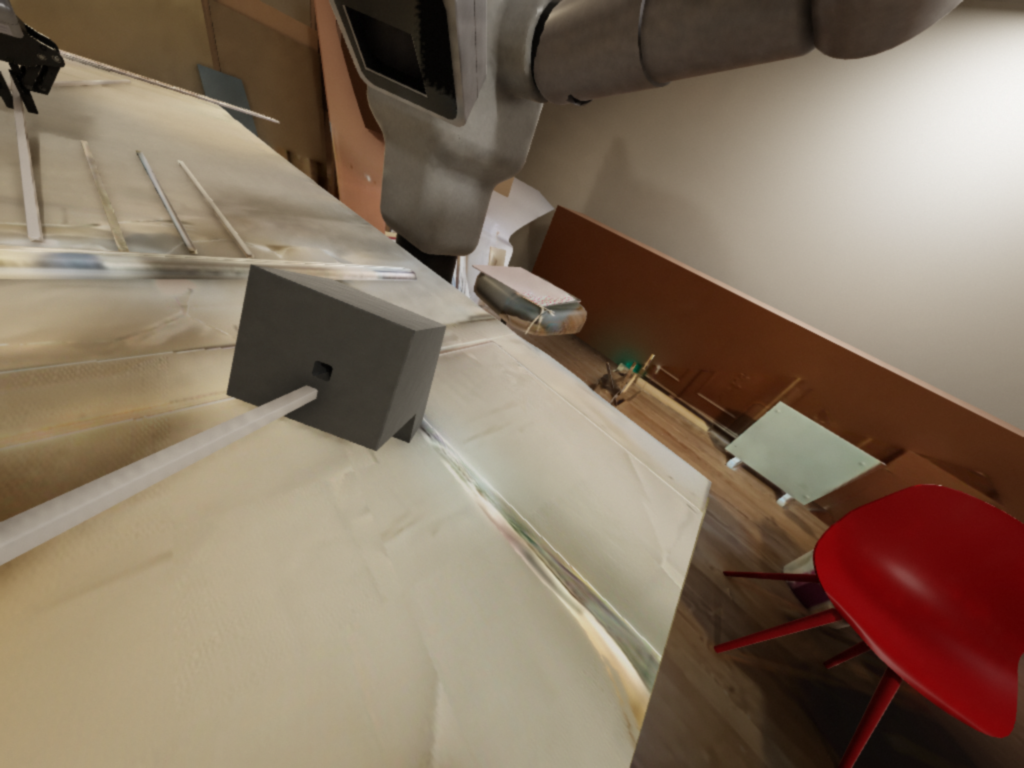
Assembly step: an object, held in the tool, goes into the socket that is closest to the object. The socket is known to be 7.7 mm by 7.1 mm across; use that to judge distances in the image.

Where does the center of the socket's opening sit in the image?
(322, 371)
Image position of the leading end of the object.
(310, 392)
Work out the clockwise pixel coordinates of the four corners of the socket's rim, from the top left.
(315, 359), (333, 366), (329, 382), (311, 375)
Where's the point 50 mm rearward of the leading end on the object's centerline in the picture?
(175, 458)
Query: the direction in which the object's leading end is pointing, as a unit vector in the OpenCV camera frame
[0.05, -0.31, 0.95]
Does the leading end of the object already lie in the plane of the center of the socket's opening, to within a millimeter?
no
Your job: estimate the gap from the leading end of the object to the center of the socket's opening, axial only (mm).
3 mm
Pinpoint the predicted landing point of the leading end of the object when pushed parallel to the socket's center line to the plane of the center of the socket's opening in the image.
(315, 390)
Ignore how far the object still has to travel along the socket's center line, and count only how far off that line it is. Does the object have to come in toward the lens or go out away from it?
in
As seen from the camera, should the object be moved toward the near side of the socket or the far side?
near
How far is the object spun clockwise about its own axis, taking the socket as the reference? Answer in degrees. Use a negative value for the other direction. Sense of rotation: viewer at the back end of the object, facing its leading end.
-0.1
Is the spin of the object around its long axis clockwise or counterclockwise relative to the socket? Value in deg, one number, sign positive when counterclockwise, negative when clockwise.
0.1
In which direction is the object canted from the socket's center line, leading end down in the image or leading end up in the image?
up
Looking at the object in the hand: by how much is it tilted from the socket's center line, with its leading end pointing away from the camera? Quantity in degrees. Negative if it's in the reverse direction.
-2.7
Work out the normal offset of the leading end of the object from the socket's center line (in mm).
9 mm
